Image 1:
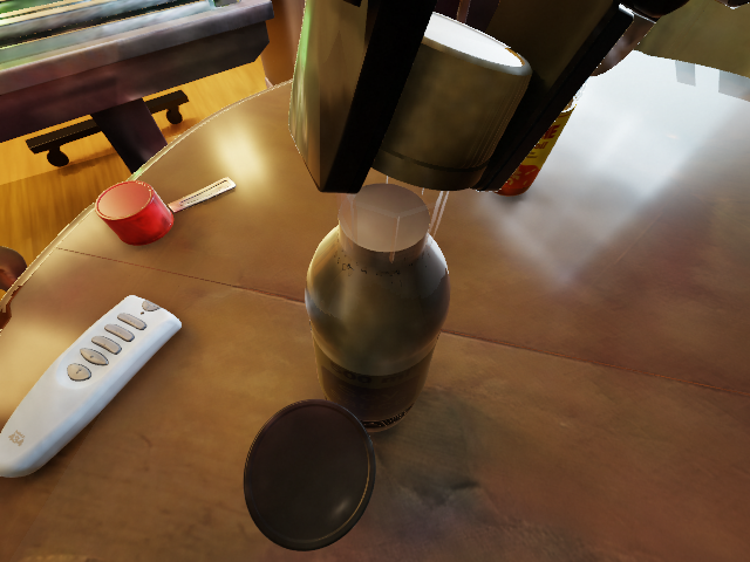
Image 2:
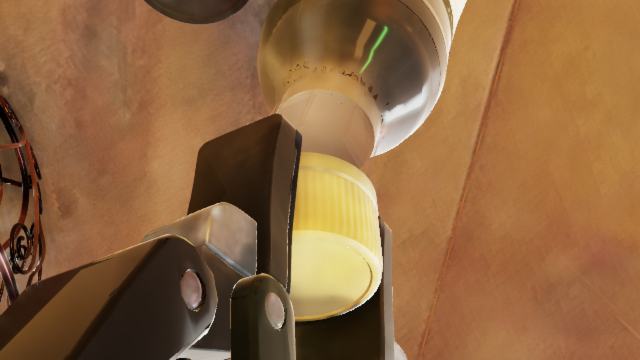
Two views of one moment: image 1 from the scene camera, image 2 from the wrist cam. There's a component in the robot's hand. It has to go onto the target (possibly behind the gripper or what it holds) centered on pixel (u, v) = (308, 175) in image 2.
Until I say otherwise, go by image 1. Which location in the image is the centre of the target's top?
[394, 172]
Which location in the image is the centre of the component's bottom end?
[408, 143]
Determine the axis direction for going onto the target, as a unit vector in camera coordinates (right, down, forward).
[-0.04, 0.52, 0.85]
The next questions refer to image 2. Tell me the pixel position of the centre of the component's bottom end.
[299, 205]
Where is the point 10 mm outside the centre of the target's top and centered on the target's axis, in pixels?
[299, 201]
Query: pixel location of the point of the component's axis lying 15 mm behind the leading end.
[300, 261]
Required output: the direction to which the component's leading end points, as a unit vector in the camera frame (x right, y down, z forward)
[-0.03, -0.73, 0.68]
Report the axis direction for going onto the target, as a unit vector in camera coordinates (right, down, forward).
[0.19, -0.55, 0.81]
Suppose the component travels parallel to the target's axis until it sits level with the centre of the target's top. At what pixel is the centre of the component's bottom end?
[306, 184]
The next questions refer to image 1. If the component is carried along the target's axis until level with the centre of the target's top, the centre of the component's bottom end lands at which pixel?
[404, 174]
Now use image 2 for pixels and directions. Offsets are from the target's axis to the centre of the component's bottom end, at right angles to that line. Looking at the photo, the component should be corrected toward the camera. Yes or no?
Yes
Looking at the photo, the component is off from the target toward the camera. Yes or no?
No
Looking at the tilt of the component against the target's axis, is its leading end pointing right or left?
Left
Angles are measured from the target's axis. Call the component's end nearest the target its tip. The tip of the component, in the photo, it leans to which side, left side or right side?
left
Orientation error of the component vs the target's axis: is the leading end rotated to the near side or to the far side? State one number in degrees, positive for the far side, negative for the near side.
-9
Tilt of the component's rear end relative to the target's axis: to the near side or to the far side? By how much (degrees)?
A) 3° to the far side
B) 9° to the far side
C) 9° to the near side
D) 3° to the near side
B
